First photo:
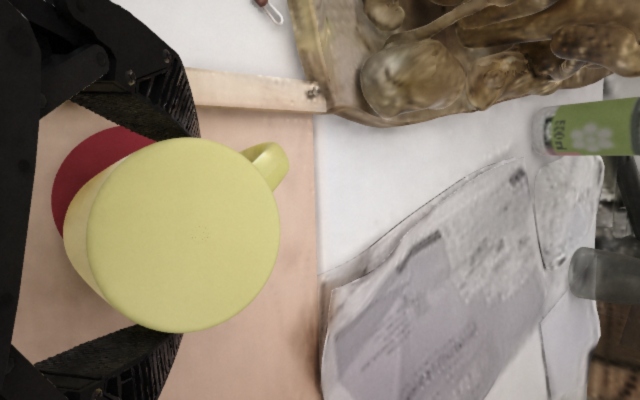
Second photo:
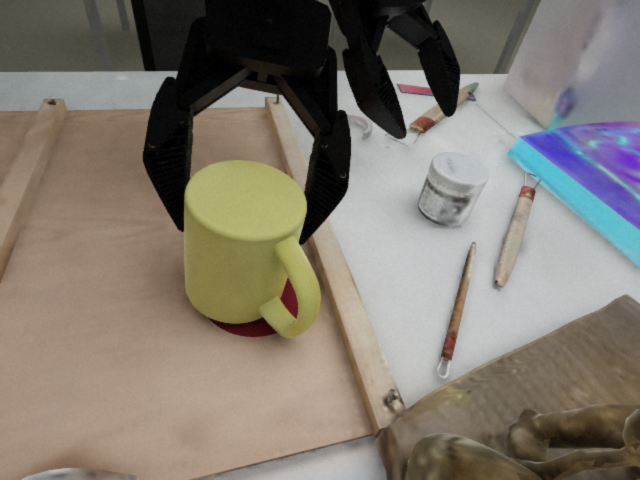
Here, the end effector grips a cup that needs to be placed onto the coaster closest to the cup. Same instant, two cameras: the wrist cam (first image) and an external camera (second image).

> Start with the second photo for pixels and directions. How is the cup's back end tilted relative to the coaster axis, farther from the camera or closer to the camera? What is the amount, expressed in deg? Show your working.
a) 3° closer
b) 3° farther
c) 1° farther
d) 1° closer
If it were straight, the cup would be seen about 39° from end-on
It's seen about 38° from end-on
Its back end leans 39 - 38 = 1° closer to the camera, so its leading end points farther from the camera
So: d
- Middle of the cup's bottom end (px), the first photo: (141, 229)
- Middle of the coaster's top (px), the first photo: (142, 200)
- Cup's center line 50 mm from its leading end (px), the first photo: (166, 232)
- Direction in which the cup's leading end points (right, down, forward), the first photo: [-0.62, 0.03, 0.79]
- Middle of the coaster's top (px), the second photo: (256, 288)
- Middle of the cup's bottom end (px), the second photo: (235, 282)
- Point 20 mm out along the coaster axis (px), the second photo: (256, 272)
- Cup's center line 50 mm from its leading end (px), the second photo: (241, 240)
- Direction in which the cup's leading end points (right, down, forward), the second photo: [-0.23, 0.68, 0.69]
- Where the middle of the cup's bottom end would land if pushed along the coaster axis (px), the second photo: (236, 288)
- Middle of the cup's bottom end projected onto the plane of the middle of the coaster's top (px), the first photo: (138, 227)
